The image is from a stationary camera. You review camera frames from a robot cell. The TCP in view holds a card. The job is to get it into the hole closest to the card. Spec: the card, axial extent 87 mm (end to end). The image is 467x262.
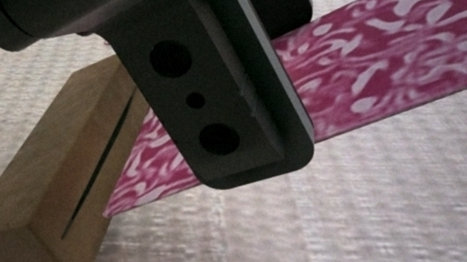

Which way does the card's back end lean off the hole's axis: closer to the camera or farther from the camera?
closer
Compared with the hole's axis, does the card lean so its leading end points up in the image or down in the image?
down
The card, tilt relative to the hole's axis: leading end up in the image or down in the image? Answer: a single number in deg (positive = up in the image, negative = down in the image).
-5
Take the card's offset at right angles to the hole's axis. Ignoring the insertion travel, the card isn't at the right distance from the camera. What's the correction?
Bring it closer to the camera.
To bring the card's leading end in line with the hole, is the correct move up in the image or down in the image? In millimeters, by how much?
up, 1.9 mm
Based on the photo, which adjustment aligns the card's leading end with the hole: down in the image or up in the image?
up
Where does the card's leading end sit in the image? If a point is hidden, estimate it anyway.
(130, 150)
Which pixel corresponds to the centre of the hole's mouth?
(107, 150)
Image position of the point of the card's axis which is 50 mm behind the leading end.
(307, 75)
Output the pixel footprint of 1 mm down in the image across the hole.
3.5
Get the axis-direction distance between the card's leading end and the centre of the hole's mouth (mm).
6.3 mm
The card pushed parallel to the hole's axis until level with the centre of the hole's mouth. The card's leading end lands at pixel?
(111, 156)
